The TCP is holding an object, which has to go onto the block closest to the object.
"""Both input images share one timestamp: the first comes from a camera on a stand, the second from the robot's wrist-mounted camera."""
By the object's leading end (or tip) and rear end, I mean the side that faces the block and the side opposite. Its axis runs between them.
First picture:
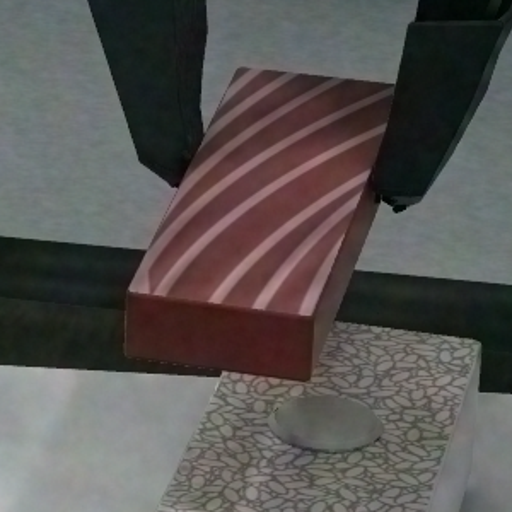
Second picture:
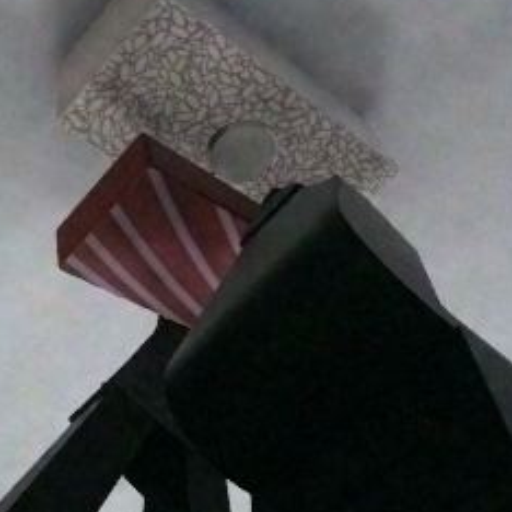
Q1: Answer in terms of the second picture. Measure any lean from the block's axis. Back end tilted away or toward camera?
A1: away
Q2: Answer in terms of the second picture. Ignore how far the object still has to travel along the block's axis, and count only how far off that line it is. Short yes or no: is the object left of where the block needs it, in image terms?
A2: Yes
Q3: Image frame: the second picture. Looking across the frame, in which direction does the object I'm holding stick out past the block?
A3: To the left.
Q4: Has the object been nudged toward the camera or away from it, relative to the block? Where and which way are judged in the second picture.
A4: Away from it
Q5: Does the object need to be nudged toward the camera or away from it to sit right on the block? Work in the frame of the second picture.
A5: Toward it
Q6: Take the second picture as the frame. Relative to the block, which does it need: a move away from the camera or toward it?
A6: toward
